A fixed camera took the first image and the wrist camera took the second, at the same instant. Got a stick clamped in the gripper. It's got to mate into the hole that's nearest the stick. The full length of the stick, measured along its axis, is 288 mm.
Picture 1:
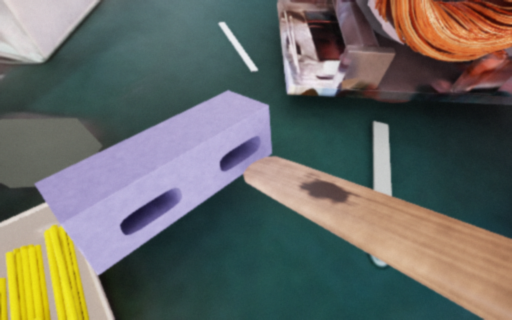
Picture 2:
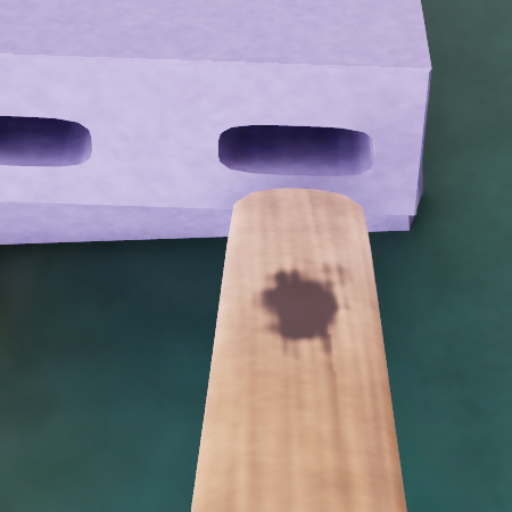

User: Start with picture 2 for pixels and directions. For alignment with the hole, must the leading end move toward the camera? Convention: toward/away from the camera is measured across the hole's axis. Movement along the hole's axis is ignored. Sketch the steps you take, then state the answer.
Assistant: Picture 2: leading end at x=298, y=193, hole at x=296, y=150
Picture 1: leading end at x=252, y=164, hole at x=241, y=153
Let g be the gap along the axis, d the offset away from picture 2's camera, and s the offset to the right in picture 2
s ≈ 0.4 mm
In picture 2 it looks 7.2 mm out along the axis: 0.52 g + 0.85 d = 7.2
In picture 1 it looks 7.6 mm out along the axis: 0.77 g + 0.5 d + 0.4 s = 7.6
Solving: g = 6.9 mm, d = 4.2 mm
So: Yes
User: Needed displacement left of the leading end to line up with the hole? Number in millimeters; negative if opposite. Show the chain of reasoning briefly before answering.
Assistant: Leading end at x=298, y=193, hole at x=296, y=150
Gap along the axis ≈ 6.9 mm
Pushed straight in, it lands at x=298, y=171
Its miss has a component of 2.5 px right
Scale that way ≈ 5.75 px/mm
Offset = 2.5 / 5.75 = 0.4 mm
So: 0.4
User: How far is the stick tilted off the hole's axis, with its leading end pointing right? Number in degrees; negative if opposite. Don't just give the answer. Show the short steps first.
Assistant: Leading end at x=298, y=193
50 mm back along its center line: x=298, y=360
If it were straight, that would be at x=298, y=386
The difference has a component of 0.2 px right
At about 7.13 px/mm, that's 0.2 / 7.13 = 0.0 mm
Its rear end leans asin(0.0 / 50) = 0° that way
So: 0
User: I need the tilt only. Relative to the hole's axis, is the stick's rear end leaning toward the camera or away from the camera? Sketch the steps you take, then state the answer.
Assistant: If it were straight, the stick would be seen about 33° from end-on
It's seen about 28° from end-on
Its rear end leans 33 - 28 = 5° toward the camera, so its leading end points away from the camera
So: Toward
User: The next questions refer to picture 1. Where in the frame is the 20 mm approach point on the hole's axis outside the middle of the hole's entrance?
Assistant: x=271, y=169
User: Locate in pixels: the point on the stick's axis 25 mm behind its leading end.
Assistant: x=292, y=183
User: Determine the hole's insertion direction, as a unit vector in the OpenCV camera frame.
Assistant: [-0.71, -0.38, 0.59]
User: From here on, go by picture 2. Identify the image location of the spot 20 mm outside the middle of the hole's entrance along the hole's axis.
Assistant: x=296, y=215
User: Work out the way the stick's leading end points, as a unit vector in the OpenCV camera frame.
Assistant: [0.02, -0.48, 0.88]
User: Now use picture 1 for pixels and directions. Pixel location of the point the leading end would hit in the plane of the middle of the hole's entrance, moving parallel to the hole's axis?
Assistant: x=243, y=159
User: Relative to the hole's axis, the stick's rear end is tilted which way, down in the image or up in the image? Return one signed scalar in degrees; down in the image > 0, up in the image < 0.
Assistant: -3
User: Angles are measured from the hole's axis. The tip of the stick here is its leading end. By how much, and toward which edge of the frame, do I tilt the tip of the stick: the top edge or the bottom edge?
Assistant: 3° toward the top edge
